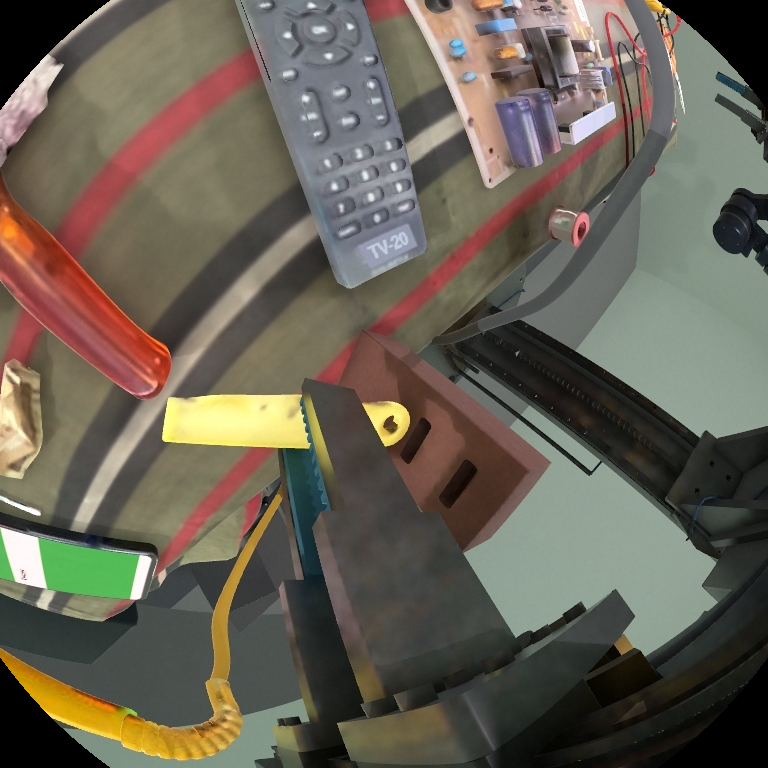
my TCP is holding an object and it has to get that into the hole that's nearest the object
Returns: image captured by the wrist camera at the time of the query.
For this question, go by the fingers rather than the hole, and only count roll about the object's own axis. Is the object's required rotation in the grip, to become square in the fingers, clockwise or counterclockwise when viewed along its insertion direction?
Clockwise
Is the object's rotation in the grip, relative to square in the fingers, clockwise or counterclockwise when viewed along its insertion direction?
Counterclockwise
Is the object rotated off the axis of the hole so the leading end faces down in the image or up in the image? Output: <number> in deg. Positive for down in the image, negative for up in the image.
-0.5
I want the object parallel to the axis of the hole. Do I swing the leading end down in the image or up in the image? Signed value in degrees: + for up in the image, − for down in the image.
-0.5
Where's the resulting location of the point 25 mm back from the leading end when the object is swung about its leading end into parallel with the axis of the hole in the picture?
[357, 424]
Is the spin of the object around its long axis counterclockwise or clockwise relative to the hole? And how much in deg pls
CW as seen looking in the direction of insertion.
9.5 degrees counterclockwise
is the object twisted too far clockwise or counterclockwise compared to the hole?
counterclockwise
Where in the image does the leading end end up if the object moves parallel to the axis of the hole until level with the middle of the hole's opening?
[414, 425]
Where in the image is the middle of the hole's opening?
[415, 441]
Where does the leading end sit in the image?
[406, 425]
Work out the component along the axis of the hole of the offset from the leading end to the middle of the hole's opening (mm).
5
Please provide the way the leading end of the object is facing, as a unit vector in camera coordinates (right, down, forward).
[0.78, 0.08, 0.62]
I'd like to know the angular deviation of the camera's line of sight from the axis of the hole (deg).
41.4
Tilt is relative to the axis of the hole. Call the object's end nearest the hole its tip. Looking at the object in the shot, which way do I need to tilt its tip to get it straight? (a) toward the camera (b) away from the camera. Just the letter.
b
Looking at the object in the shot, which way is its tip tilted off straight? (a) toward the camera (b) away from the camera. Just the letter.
a
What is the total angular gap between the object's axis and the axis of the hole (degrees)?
4.6
